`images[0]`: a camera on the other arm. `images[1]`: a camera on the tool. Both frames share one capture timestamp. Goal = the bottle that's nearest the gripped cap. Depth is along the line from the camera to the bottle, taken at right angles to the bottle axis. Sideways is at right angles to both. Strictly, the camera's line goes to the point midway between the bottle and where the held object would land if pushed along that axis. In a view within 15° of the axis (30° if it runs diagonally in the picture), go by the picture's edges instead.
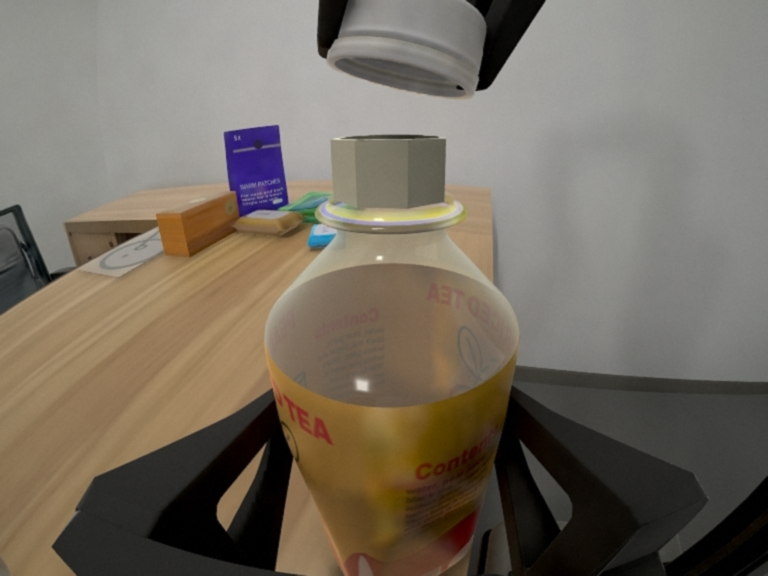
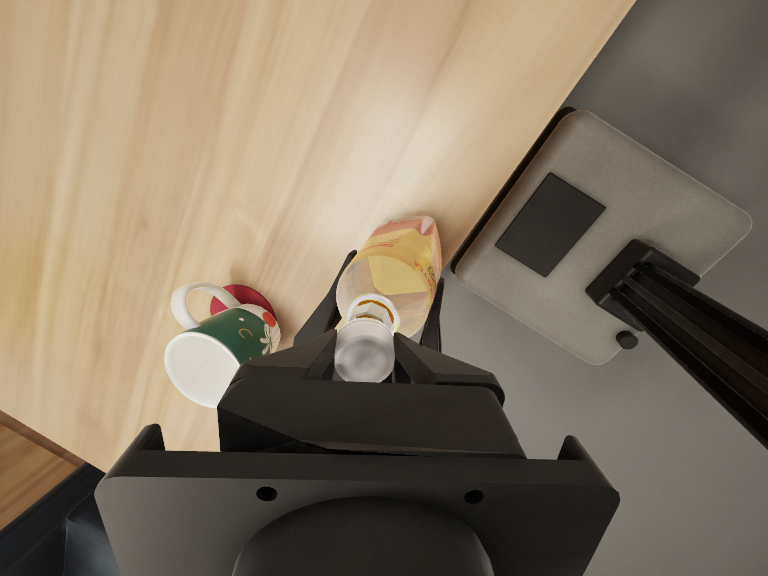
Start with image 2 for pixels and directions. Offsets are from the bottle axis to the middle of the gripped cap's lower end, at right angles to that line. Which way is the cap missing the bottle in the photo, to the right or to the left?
It's missing it to the right.
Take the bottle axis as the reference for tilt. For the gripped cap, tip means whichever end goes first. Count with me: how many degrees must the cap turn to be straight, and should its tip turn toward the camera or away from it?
7 degrees, toward the camera.
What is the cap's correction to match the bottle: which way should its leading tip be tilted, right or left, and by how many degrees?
Right, 13 degrees
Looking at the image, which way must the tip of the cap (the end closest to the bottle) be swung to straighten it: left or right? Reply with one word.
right
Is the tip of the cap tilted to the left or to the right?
The tip is tilted to the left.
